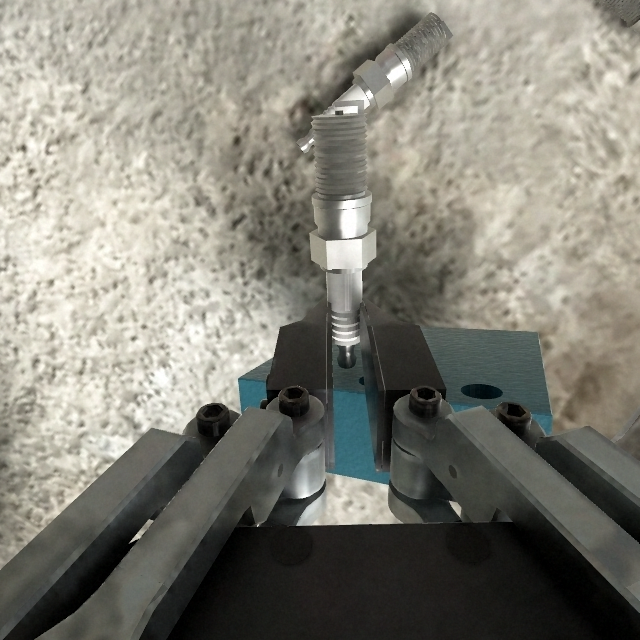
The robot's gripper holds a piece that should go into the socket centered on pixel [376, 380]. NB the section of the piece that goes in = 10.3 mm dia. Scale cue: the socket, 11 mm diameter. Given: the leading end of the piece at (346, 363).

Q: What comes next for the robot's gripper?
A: Tilt the piece's back end 15° farther from the camera, pivoting on its leading end. Shift the piece 9 mm right and 7 mm closer to the camera. Then push it straight in.

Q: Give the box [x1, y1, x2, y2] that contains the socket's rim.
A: [358, 374, 394, 387]

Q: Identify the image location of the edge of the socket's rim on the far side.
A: (375, 374)

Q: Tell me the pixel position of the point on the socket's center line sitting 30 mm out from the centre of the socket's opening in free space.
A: (373, 283)

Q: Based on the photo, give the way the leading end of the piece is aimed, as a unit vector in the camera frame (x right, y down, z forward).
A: [0.06, 0.88, 0.47]

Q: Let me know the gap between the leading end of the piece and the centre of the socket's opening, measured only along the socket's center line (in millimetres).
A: 3

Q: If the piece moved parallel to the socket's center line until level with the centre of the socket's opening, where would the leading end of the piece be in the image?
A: (347, 373)

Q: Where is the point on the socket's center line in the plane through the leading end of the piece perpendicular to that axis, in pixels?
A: (376, 370)
